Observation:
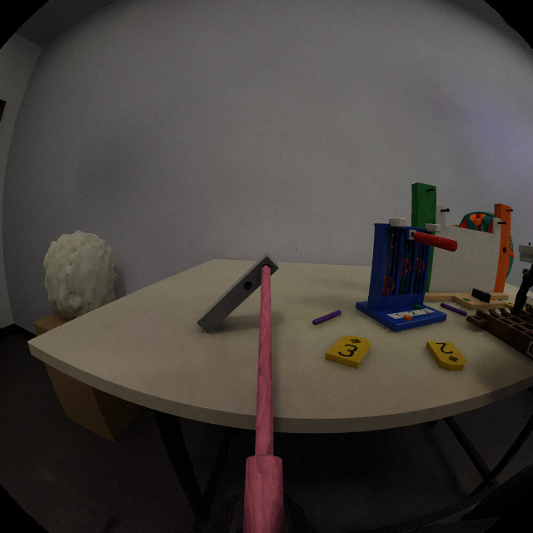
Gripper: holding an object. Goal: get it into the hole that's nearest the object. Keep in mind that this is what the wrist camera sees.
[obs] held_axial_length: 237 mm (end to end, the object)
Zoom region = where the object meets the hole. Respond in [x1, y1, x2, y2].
[210, 240, 310, 340]
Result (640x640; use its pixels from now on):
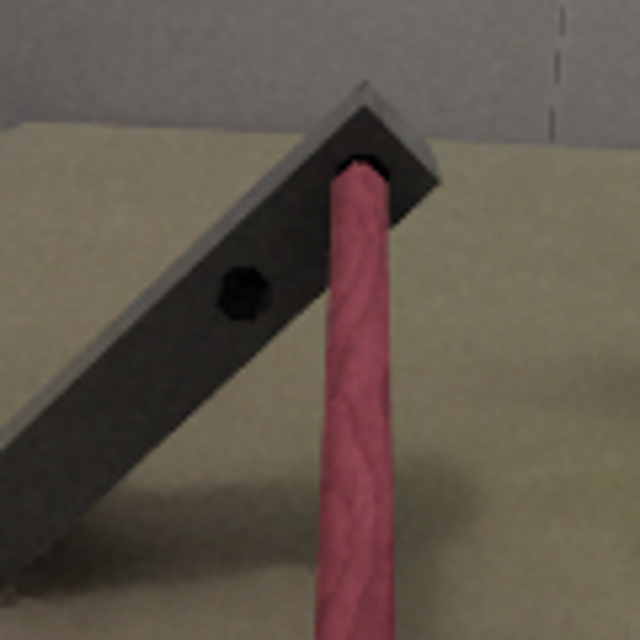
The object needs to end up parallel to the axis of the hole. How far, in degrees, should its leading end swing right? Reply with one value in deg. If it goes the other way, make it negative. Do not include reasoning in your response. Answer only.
0
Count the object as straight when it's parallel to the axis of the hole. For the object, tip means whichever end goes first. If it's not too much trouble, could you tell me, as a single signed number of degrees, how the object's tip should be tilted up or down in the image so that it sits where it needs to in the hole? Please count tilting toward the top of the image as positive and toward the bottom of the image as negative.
-20°
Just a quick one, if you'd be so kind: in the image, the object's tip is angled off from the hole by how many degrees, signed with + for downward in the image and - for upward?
-20°
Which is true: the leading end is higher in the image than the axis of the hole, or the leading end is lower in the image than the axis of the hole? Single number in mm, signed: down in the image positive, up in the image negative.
-2
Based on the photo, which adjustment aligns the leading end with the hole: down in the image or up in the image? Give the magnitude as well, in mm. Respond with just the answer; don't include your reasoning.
Down, 2 mm
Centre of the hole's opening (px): (362,182)
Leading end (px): (359,170)
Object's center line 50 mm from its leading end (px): (358,338)
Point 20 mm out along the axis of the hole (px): (361,203)
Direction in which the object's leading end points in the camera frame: [0.00, -0.48, 0.88]
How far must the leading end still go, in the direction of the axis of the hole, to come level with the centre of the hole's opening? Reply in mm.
Can't tell exactly when looking along the axis: roughly 0 to 14 mm. A look from the side would help.
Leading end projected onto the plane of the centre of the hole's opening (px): (359,169)
